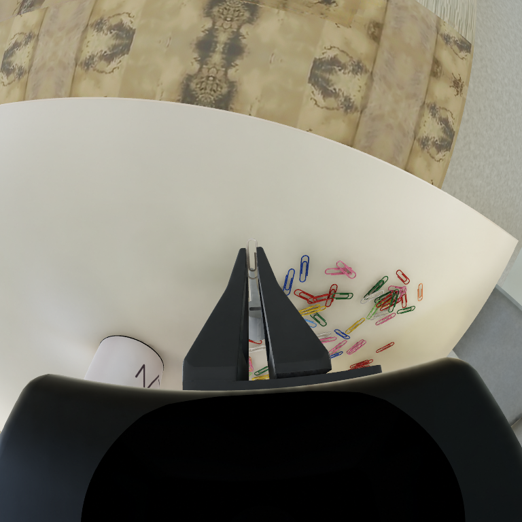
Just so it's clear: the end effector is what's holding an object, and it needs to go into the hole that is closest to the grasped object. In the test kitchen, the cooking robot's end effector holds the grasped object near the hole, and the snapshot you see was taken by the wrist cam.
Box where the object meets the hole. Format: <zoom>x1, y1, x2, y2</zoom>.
<zoom>200, 240, 310, 350</zoom>
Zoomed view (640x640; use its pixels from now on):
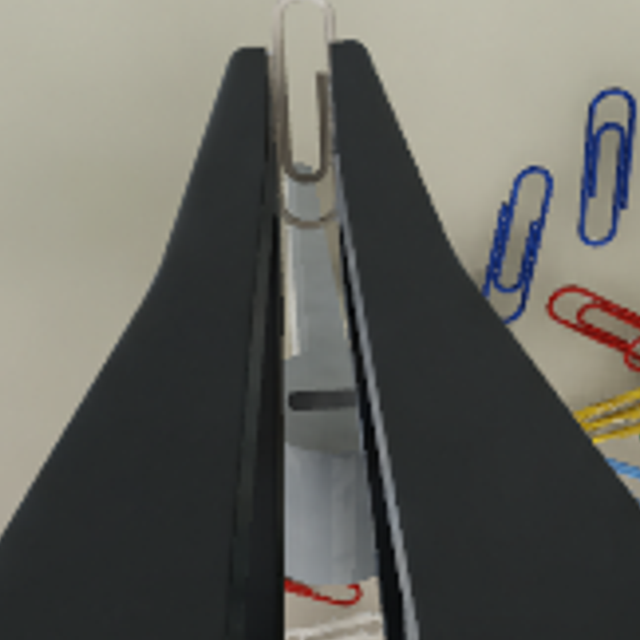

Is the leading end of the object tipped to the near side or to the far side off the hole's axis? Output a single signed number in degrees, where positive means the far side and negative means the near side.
0

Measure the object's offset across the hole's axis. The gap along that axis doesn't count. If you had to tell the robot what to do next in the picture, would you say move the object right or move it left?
I'd say move it right.

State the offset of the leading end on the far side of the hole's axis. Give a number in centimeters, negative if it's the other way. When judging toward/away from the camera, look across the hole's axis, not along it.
-0.02

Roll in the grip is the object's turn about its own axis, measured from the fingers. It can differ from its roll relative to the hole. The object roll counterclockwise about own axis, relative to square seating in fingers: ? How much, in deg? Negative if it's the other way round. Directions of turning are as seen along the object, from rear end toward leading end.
-1

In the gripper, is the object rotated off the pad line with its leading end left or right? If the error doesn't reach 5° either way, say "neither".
neither

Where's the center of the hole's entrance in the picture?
[330, 399]

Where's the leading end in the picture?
[311, 229]

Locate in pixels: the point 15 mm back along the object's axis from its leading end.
[302, 103]

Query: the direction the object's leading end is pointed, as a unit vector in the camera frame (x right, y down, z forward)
[0.04, 0.88, 0.47]

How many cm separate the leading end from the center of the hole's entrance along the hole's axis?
2.32 cm

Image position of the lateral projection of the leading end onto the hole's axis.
[331, 228]

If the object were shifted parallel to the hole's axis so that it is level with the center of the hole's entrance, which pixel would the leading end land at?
[312, 400]
